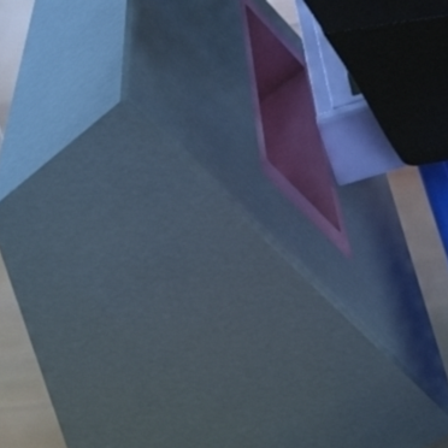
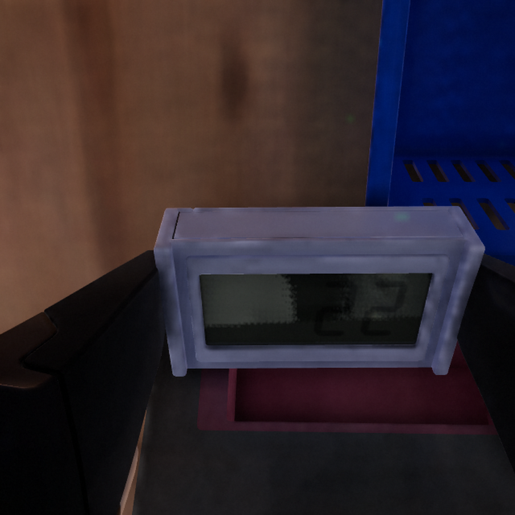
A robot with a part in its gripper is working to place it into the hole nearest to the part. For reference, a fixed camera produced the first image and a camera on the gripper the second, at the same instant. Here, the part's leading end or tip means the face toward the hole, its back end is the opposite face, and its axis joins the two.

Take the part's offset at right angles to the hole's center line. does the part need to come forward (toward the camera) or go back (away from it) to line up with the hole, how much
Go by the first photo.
forward, 14.6 mm

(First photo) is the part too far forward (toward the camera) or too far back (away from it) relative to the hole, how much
too far back, 14.6 mm

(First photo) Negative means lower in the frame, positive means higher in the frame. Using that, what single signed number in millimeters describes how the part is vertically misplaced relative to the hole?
+1.9 mm

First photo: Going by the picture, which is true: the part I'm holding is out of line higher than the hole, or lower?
higher

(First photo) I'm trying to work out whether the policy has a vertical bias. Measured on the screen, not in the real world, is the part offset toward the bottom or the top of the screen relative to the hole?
Top

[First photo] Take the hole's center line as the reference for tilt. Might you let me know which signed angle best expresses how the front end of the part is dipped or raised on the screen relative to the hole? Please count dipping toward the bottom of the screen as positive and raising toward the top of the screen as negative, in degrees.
-20°

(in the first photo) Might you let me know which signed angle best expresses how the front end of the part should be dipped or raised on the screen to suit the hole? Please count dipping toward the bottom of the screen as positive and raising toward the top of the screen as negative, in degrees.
+20°

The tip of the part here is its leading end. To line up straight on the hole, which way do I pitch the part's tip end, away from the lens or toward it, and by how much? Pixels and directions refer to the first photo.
Away from the lens, 9°

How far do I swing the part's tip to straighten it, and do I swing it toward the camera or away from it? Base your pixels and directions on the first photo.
9°, away from the camera

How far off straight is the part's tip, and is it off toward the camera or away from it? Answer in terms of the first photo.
9°, toward the camera
